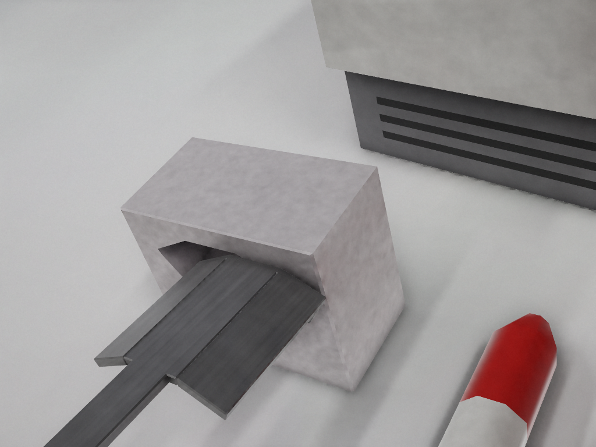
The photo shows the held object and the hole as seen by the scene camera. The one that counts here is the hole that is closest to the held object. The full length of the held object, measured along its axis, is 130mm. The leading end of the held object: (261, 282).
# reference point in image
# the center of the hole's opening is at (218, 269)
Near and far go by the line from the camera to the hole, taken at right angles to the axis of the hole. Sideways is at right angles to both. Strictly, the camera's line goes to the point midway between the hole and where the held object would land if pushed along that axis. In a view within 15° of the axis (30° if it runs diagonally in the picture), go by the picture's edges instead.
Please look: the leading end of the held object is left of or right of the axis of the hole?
Right

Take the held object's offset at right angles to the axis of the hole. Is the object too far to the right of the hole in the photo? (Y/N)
Y

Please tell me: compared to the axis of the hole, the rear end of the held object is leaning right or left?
Left

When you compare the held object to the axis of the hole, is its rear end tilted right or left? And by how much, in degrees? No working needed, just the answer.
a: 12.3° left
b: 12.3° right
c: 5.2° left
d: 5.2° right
c

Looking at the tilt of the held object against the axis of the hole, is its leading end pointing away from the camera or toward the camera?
Away

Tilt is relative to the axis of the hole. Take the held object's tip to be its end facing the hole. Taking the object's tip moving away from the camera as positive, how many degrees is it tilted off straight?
4.7°

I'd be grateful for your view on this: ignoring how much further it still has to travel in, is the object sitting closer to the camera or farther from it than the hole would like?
closer

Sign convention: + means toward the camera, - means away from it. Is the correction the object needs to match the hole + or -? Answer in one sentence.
The correction is -.

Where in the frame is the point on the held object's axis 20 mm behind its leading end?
(210, 335)

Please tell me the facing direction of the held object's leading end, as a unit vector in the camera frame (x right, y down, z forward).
[0.54, -0.54, 0.65]

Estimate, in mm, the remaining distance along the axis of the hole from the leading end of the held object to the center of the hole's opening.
1 mm

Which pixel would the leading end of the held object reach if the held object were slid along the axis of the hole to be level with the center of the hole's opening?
(263, 279)

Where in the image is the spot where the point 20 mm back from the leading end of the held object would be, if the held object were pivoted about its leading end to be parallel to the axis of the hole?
(214, 343)

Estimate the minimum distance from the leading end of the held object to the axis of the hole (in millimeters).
14
